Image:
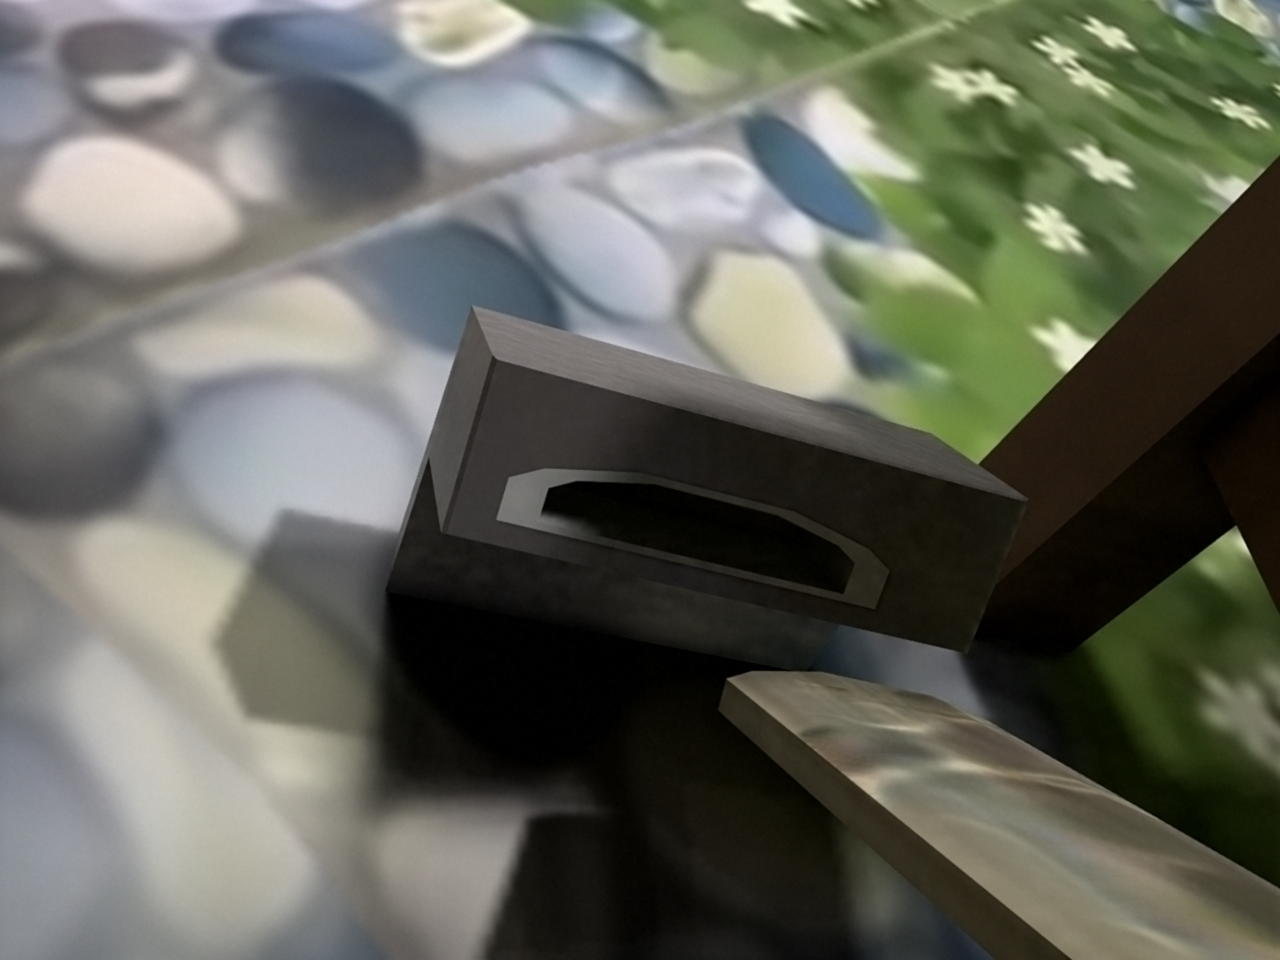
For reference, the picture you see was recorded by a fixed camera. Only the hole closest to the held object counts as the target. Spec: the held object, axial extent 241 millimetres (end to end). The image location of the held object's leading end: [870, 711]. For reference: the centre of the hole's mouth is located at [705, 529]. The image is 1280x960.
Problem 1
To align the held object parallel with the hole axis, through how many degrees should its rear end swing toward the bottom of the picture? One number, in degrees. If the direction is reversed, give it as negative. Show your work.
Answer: Leading end at [870, 711]
50 mm back along its center line: [1056, 837]
If it were straight, that would be at [1026, 917]
The difference has a component of 72.7 px toward the top of the picture
At about 7.72 px/mm, that's 72.7 / 7.72 = 9.4 mm
Its rear end leans asin(9.4 / 50) = 11° that way, so its leading end points toward the bottom of the picture
So: 11
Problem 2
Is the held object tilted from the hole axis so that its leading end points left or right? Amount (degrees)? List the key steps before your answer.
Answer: Leading end at [870, 711]
50 mm back along its center line: [1056, 837]
If it were straight, that would be at [1026, 917]
The difference has a component of 25.9 px right
At about 8.33 px/mm, that's 25.9 / 8.33 = 3.1 mm
Its rear end leans asin(3.1 / 50) = 4° that way, so its leading end points left
So: Left, 4°
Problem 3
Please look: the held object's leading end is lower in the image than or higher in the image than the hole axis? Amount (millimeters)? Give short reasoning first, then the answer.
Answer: Leading end at [870, 711], hole at [705, 529]
Gap along the axis ≈ 5.7 mm
Pushed straight in, it lands at [856, 694]
Its miss has a component of 177.5 px toward the bottom of the picture
Scale that way ≈ 6.29 px/mm
Offset = 177.5 / 6.29 = 28.2 mm
So: Lower, 28.2 mm
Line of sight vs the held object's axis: 29°
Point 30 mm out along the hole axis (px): [765, 613]
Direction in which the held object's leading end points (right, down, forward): [-0.25, -0.11, 0.96]
